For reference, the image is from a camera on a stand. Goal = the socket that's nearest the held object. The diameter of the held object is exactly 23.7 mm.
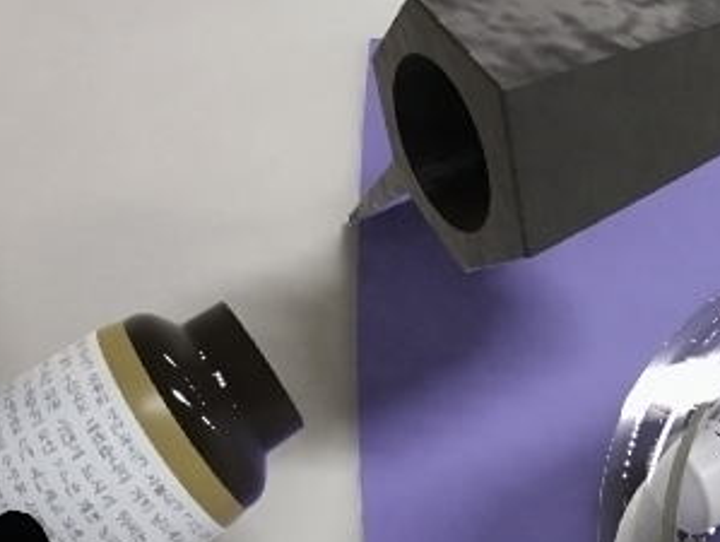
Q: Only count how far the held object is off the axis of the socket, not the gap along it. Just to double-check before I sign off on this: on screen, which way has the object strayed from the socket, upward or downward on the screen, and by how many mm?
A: Downward, 15.5 mm

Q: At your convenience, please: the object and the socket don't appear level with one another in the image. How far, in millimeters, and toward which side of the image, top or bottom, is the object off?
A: Toward the bottom, 15.5 mm

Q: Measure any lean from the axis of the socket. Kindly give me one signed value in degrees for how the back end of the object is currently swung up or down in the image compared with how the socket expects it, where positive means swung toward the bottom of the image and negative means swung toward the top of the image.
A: +7°

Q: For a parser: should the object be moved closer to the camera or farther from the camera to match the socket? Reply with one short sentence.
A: It should be moved farther from the camera.

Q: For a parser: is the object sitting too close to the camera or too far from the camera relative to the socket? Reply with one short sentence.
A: It is too close to the camera.

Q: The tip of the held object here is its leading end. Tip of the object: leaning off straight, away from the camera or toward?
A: Away

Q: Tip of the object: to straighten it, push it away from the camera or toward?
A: Toward
